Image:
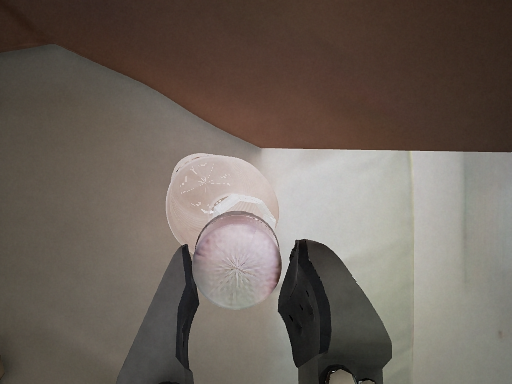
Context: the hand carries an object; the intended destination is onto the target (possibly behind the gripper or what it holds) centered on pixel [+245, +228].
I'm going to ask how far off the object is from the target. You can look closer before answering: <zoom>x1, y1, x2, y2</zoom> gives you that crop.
<zoom>130, 180, 290, 340</zoom>
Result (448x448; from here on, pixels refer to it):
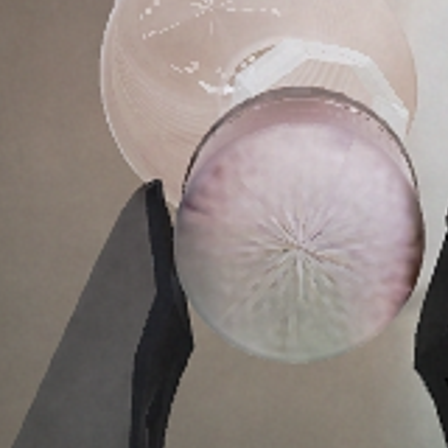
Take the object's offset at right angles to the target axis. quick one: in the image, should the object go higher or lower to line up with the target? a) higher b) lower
a
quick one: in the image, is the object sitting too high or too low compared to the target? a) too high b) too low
b
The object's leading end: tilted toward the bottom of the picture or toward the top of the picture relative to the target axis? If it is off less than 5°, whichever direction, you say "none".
none
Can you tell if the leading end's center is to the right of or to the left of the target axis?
Left
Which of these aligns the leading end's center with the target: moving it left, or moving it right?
Right
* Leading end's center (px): (300, 202)
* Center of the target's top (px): (324, 135)
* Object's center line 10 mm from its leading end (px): (302, 222)
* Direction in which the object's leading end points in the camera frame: [-0.07, -0.11, 0.99]
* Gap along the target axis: 11 mm
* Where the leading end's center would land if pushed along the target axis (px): (286, 183)
